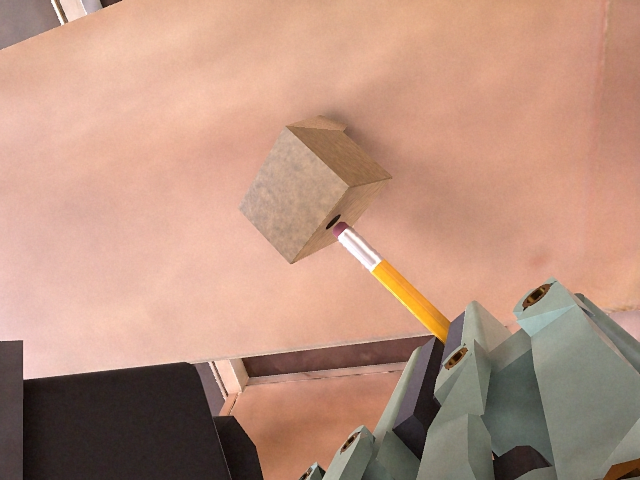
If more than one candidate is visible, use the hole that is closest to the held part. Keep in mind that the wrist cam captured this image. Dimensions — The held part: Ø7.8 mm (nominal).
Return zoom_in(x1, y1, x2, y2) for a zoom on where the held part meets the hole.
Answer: zoom_in(290, 200, 390, 300)
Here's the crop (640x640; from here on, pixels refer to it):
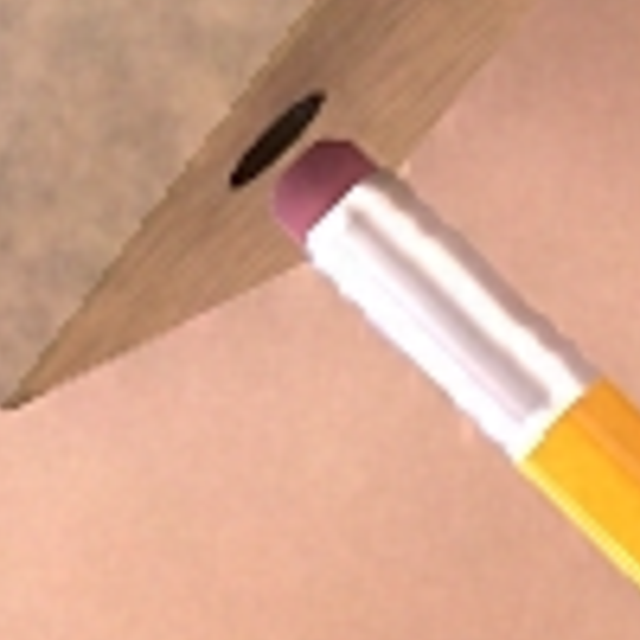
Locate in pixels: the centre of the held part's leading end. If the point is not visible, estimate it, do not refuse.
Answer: (299, 166)
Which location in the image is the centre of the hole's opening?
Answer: (276, 141)
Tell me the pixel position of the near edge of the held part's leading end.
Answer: (291, 158)
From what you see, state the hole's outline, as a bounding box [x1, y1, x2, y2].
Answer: [227, 91, 325, 189]
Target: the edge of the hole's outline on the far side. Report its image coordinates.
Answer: (286, 151)
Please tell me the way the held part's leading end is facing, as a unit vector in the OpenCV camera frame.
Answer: [-0.69, -0.69, 0.21]
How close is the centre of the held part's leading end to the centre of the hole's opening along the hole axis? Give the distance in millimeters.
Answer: 2.5 mm
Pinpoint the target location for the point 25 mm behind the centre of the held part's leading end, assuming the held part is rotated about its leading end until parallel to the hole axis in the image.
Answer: (594, 458)
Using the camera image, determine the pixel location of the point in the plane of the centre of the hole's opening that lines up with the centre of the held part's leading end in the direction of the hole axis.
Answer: (270, 138)
